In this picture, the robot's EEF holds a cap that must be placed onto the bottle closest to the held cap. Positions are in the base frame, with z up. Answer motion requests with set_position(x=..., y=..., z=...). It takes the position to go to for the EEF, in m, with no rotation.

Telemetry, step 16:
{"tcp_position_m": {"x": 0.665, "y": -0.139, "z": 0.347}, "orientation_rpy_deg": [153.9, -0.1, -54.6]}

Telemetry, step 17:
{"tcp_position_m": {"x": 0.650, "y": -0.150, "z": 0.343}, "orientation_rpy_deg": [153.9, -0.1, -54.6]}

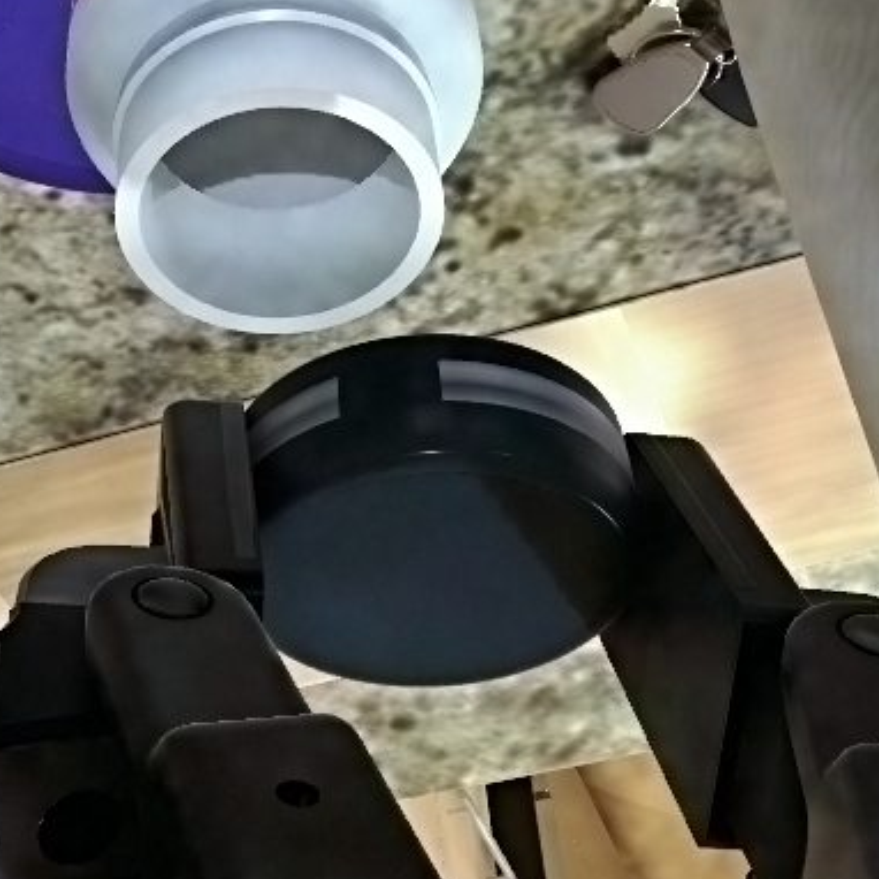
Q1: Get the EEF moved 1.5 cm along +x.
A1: set_position(x=0.665, y=-0.150, z=0.343)
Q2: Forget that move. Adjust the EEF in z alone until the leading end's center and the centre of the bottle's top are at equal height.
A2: set_position(x=0.650, y=-0.150, z=0.312)
